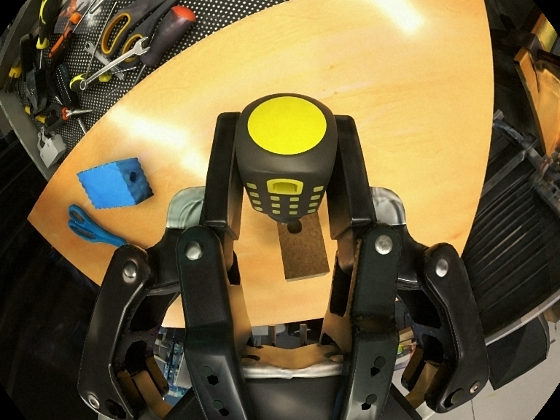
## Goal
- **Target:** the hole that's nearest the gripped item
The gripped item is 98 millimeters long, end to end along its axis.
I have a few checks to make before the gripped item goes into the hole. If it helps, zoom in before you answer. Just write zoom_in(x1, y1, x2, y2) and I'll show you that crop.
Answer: zoom_in(240, 180, 340, 280)
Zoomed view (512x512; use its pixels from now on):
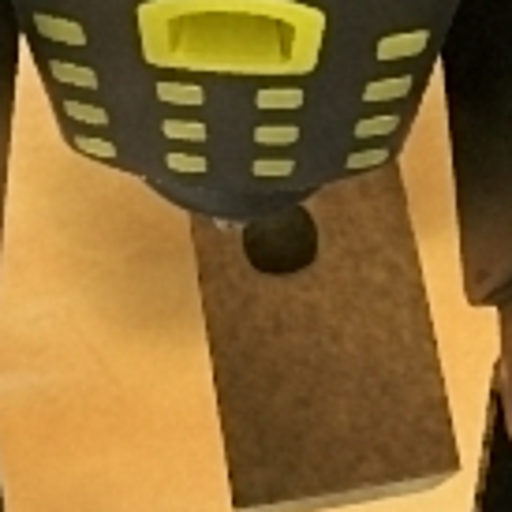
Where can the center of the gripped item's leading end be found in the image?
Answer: (232, 220)
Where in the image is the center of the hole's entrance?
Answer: (280, 238)
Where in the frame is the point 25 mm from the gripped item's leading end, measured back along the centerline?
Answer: (234, 156)
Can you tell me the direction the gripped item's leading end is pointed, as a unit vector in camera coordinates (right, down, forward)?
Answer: [0.01, 0.33, 0.94]
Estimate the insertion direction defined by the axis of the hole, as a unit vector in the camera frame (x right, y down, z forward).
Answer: [0.07, 0.36, 0.93]
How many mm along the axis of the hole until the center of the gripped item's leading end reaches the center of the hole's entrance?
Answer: 27 mm
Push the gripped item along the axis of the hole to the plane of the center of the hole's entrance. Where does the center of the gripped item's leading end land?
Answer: (241, 275)
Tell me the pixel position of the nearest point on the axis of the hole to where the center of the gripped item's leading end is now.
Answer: (278, 178)
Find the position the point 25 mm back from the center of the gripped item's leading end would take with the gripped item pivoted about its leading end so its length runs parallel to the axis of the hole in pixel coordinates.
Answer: (220, 150)
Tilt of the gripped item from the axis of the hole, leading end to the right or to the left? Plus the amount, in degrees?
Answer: Left, 3°
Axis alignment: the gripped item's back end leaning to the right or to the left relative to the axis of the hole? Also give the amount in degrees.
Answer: Right, 3°
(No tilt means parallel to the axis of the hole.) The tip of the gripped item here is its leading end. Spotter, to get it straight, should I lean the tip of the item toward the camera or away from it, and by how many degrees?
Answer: Toward the camera, 2°
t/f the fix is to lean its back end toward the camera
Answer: false
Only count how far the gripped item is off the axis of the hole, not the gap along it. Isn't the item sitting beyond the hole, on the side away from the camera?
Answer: No
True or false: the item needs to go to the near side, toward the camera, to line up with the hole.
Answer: False
